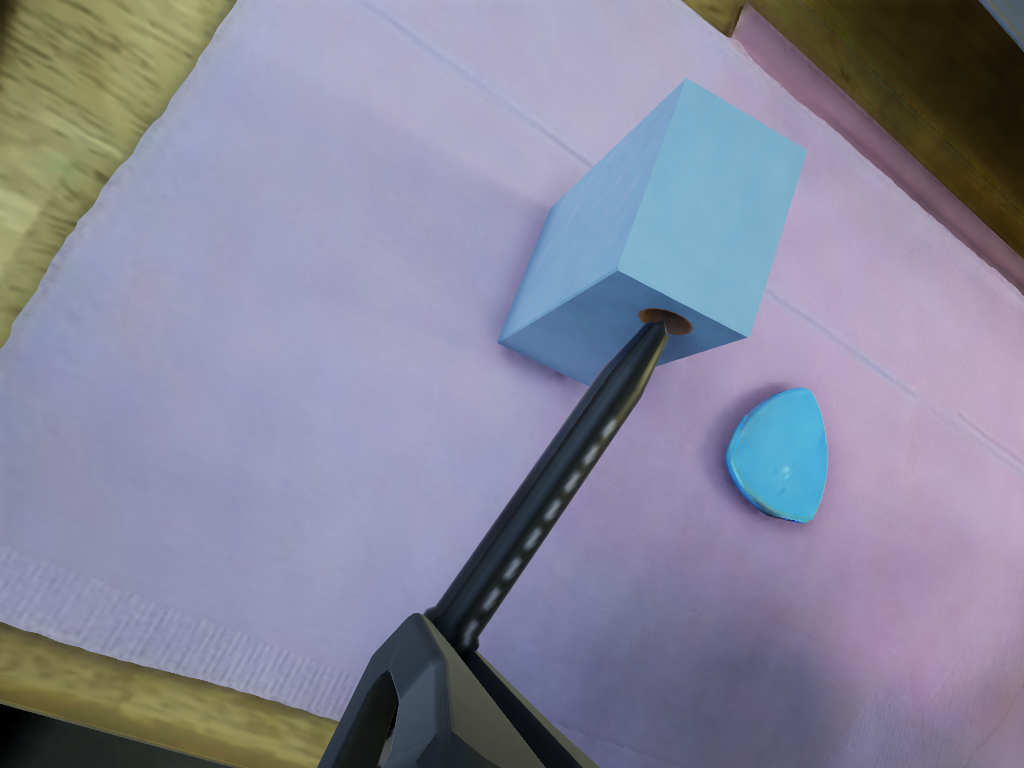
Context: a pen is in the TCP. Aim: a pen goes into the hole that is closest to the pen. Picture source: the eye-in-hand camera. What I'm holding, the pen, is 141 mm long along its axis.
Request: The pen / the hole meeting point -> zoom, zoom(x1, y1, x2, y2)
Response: zoom(560, 230, 860, 530)
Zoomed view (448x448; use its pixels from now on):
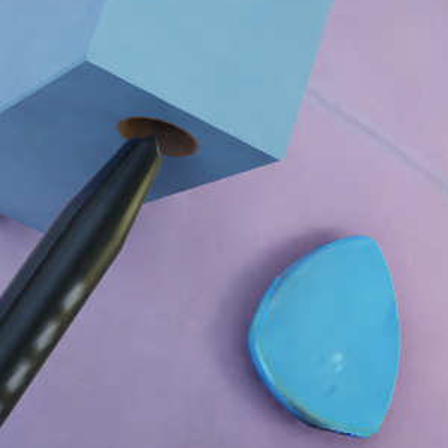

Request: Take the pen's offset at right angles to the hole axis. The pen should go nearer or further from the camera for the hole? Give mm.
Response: Further, 5.9 mm.

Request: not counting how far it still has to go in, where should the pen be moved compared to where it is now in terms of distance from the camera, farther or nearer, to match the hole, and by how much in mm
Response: farther, 5.9 mm

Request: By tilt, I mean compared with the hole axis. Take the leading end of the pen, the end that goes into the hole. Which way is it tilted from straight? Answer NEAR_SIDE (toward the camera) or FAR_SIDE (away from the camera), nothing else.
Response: NEAR_SIDE

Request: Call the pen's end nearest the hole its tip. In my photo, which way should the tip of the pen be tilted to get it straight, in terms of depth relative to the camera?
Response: Away from the camera

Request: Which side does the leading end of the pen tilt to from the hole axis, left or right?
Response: right

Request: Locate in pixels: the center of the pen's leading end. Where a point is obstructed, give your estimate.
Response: [155, 135]

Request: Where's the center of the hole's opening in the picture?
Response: [157, 137]

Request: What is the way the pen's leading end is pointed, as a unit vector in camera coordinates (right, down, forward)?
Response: [0.57, -0.81, 0.13]

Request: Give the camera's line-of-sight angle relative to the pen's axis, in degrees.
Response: 73°

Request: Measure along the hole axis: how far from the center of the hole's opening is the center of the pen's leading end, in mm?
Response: 2.3 mm

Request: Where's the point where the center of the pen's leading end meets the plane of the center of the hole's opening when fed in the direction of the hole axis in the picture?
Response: [160, 121]

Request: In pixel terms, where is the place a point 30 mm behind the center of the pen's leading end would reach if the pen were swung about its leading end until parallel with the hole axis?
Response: [89, 328]
